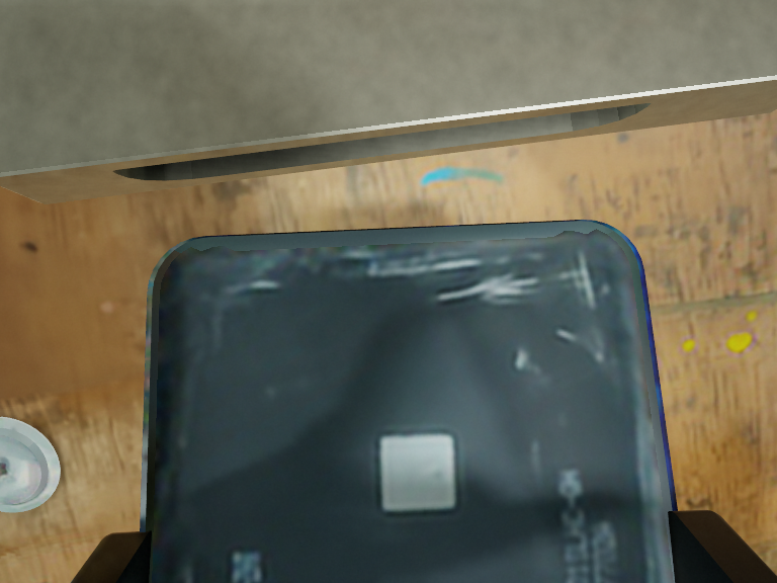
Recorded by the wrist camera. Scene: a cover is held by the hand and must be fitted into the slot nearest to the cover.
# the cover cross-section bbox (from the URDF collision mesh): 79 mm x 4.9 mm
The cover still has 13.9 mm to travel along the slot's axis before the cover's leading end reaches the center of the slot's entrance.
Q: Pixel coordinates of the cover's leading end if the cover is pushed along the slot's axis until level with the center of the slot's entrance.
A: (383, 148)

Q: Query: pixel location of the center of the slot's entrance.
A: (383, 146)

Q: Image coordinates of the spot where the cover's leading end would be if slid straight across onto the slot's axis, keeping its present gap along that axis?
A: (394, 230)

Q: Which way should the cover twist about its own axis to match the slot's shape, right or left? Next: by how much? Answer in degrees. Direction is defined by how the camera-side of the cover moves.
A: 1.2° left

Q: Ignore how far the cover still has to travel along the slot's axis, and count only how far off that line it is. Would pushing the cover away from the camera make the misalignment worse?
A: Yes

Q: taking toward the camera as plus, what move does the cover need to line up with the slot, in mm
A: +1.5 mm

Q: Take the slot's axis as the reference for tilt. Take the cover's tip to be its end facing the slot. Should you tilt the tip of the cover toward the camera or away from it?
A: toward

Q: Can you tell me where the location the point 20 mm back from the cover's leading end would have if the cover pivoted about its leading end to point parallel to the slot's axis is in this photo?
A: (410, 352)

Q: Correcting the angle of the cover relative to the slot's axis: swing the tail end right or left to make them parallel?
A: Right

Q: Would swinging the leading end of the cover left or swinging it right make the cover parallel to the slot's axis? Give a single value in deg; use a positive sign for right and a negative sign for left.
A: -4.2

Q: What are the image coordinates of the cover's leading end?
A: (394, 231)

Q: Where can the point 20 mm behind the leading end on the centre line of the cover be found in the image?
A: (401, 352)

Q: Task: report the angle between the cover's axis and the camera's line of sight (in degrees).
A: 71.9
